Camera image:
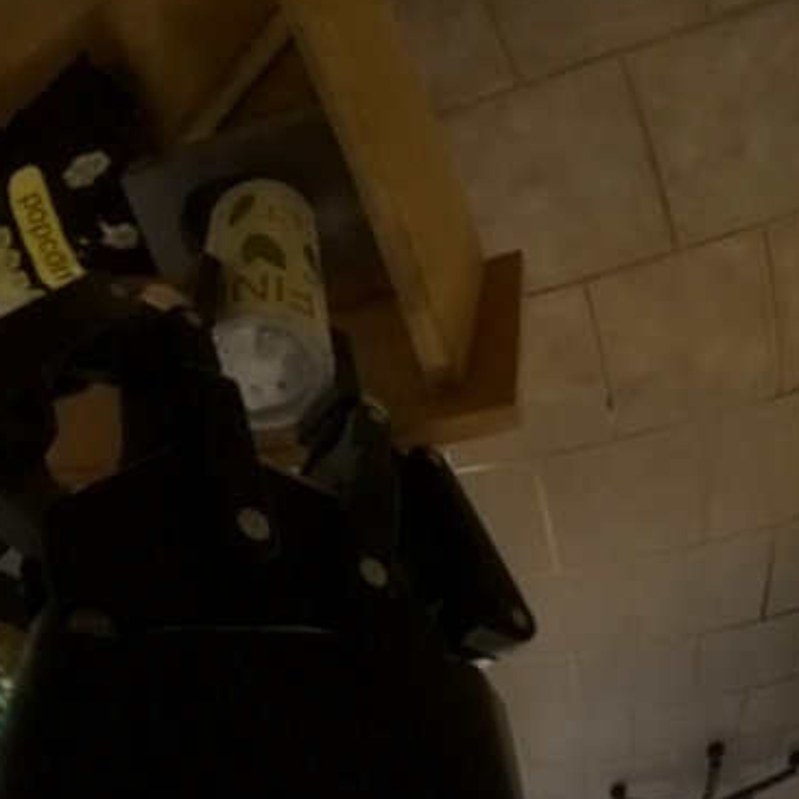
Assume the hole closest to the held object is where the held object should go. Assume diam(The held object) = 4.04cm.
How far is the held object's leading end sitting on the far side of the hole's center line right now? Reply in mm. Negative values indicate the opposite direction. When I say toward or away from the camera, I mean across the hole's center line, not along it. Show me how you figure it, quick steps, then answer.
Leading end at (262, 225), hole at (233, 227)
Gap along the axis ≈ 9.6 mm
Pushed straight in, it lands at (263, 215)
Its miss has a component of 15.6 px closer to the camera
Scale that way ≈ 2.24 px/mm
Offset = 15.6 / 2.24 = 7.0 mm
=> -7.0

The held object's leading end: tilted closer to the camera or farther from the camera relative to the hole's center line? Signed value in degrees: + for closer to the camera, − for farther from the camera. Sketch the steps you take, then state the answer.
Leading end at (262, 225)
50 mm back along its center line: (261, 293)
If it were straight, that would be at (256, 287)
The difference has a component of 5.8 px farther from the camera
At about 2.71 px/mm, that's 5.8 / 2.71 = 2.1 mm
Its back end leans asin(2.1 / 50) = 2° that way, so its leading end points closer to the camera
=> 2

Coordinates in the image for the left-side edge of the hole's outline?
(178, 219)

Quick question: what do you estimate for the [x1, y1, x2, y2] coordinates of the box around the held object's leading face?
[211, 178, 313, 269]

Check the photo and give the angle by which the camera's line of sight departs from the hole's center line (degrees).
24°
